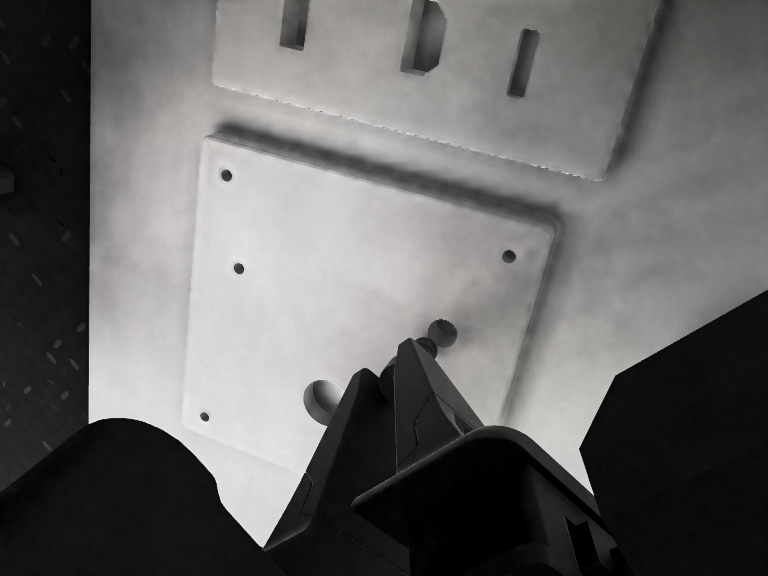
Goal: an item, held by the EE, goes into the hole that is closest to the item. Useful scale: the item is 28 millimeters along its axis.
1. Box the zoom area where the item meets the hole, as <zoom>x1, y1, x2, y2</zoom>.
<zoom>370, 270, 470, 370</zoom>
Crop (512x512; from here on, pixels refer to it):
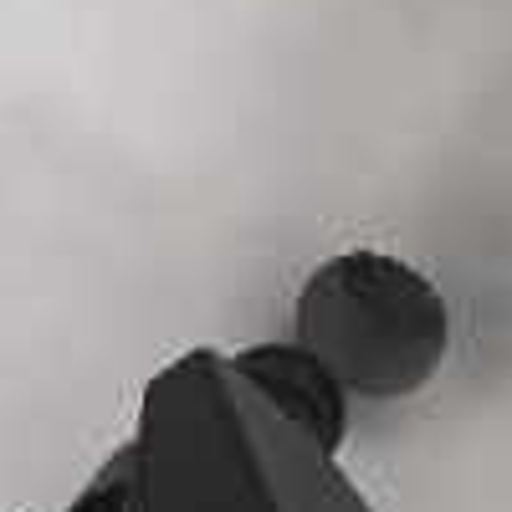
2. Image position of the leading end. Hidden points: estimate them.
[280, 406]
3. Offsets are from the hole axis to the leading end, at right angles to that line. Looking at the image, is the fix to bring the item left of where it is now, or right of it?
The fix is to bring it right.
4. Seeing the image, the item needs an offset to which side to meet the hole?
The right
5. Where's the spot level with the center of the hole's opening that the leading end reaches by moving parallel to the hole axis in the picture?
[290, 391]
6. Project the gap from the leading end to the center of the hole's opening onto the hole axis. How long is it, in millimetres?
2.2 mm
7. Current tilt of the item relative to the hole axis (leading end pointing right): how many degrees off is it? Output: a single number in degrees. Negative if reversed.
-4
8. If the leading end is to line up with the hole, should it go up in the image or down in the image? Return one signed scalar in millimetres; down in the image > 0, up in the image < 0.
-5.0
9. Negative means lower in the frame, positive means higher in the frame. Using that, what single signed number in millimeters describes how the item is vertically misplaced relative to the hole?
-5.0 mm
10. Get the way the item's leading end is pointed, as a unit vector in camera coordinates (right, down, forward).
[0.27, -0.26, 0.93]
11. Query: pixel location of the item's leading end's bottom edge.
[277, 471]
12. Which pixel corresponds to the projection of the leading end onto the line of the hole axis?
[360, 340]
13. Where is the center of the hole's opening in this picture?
[370, 325]
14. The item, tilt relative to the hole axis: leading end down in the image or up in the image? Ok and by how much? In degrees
5 deg down
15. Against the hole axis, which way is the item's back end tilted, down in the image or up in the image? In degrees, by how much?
5 deg up
